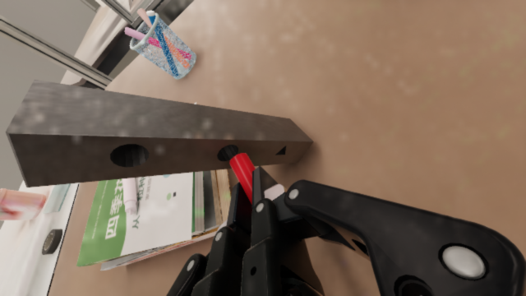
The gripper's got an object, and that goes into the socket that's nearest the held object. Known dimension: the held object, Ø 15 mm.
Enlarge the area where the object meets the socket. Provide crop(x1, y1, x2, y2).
crop(170, 110, 270, 210)
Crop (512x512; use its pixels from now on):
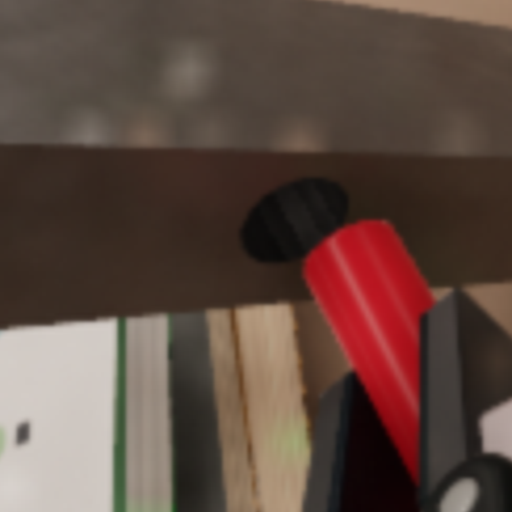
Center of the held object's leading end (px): (346, 247)
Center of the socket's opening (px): (295, 221)
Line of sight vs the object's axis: 65°
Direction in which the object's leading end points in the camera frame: [-0.50, -0.77, 0.40]
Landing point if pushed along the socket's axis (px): (328, 218)
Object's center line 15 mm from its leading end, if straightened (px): (390, 321)

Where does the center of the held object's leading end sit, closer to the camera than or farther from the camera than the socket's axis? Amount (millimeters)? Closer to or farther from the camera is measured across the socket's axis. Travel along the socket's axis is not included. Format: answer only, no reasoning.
3.2 mm farther

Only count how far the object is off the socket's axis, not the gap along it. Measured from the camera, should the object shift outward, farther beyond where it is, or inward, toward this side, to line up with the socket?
Inward

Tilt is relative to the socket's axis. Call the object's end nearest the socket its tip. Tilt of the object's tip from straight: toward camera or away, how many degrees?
Toward, 11°

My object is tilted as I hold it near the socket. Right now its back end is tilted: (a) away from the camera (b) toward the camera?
a
